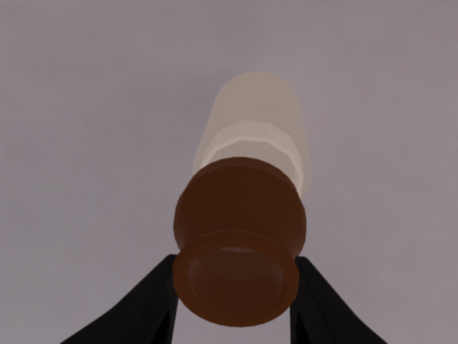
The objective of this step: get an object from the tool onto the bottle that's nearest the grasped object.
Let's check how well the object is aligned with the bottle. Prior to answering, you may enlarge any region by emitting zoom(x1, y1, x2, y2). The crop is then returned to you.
zoom(70, 0, 330, 260)
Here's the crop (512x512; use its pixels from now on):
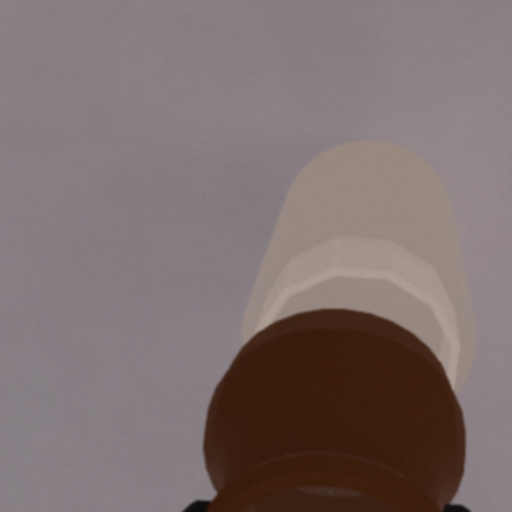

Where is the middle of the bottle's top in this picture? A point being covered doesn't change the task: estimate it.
[355, 361]

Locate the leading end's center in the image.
[336, 410]

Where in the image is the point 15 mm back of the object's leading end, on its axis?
[331, 468]

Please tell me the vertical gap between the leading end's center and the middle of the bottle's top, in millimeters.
4.9

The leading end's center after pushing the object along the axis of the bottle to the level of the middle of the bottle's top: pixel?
[338, 394]

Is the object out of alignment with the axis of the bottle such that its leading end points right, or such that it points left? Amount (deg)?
1° left

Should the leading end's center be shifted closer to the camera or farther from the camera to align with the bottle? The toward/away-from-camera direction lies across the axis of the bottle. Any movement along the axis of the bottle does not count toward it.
Closer

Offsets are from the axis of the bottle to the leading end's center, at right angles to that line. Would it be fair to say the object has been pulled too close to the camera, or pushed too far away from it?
pushed

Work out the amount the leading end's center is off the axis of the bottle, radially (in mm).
7.3
